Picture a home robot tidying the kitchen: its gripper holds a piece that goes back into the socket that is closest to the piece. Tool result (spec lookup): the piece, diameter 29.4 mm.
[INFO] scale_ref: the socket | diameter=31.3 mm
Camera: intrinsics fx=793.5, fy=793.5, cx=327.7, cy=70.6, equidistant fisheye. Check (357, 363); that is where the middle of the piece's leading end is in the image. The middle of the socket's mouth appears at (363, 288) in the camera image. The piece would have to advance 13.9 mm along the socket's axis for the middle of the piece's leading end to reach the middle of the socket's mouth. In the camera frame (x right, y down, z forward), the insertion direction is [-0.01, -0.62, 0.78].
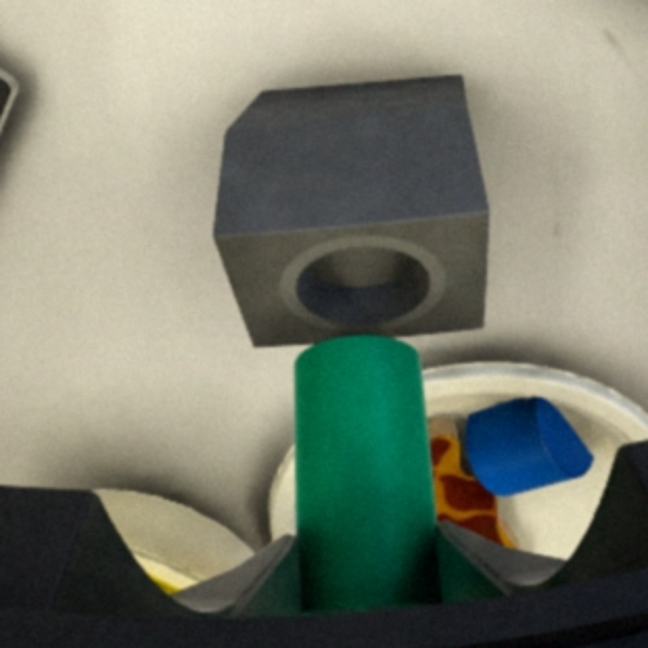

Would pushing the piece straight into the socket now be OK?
No. Swing the piece's tail end 4.8 degrees toward the viewer, pivoting on its leading end. Shift the piece 0.0022 m to the right and 0.0108 m toward the viewer. Then slide it straight in.
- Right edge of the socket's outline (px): (430, 284)
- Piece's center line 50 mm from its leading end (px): (369, 573)
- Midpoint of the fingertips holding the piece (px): (362, 544)
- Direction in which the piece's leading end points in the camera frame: [-0.03, -0.69, 0.73]
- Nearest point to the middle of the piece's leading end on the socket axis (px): (365, 338)
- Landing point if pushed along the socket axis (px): (355, 314)
